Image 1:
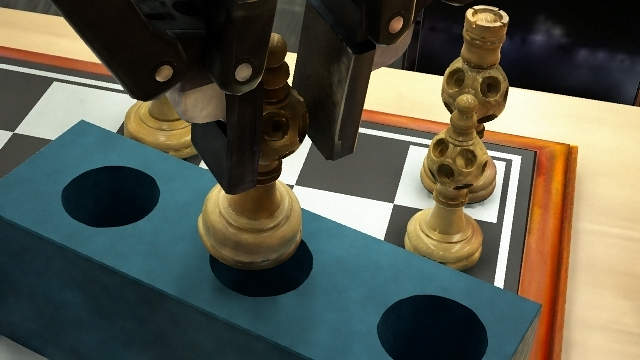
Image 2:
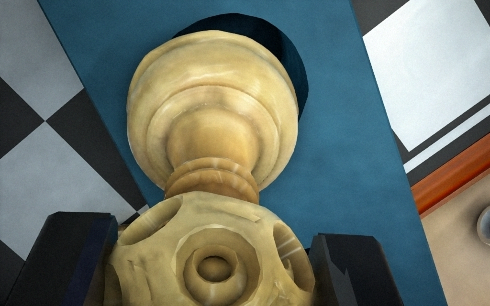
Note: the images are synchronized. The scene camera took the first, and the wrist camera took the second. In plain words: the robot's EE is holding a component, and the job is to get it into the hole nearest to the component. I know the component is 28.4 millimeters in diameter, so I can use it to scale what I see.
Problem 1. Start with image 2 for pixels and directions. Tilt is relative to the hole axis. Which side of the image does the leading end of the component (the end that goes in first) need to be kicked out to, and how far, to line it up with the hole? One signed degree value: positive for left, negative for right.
3.1°

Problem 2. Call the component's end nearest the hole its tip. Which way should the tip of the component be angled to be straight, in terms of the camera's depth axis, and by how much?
Away from the camera, 8.8°

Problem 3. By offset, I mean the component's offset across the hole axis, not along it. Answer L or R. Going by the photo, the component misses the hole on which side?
L

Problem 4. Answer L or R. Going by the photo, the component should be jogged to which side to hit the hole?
R

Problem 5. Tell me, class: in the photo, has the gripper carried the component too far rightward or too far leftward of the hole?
It has carried it too far leftward.

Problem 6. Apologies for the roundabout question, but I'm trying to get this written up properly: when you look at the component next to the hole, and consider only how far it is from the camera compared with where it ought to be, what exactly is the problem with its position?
It's too close to the camera
